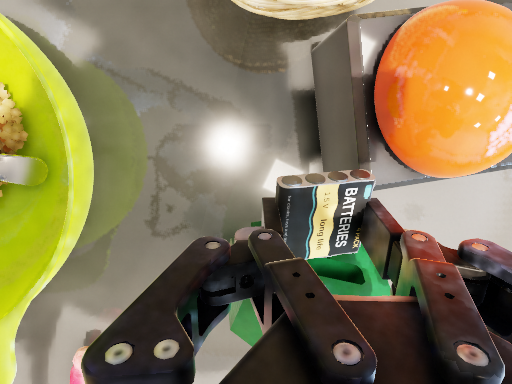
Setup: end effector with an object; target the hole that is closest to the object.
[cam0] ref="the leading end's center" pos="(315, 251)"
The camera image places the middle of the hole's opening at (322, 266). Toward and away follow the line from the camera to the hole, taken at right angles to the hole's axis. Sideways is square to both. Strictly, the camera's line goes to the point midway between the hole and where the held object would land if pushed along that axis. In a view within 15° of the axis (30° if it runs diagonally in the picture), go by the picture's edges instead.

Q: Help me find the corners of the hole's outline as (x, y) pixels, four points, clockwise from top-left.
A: (278, 247), (360, 265), (366, 285), (279, 267)
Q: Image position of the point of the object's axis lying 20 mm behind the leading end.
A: (320, 219)
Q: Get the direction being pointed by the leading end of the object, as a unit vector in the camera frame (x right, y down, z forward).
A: [-0.03, 0.86, 0.51]
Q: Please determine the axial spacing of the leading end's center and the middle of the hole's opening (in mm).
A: 7.3
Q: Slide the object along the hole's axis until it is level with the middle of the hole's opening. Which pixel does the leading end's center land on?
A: (310, 261)
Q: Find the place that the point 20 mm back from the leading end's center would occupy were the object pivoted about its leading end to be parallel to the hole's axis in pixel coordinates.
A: (331, 223)
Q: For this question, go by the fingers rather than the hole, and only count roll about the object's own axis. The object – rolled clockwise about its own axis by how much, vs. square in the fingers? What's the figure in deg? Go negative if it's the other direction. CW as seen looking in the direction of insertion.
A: -13
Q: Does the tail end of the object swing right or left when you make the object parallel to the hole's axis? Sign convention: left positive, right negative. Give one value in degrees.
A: -16
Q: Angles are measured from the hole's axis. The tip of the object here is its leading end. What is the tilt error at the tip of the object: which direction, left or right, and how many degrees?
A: Right, 16°
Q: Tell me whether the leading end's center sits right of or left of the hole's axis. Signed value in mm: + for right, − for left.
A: -6.4
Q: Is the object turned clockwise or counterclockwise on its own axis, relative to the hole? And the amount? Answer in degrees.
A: 13° counterclockwise
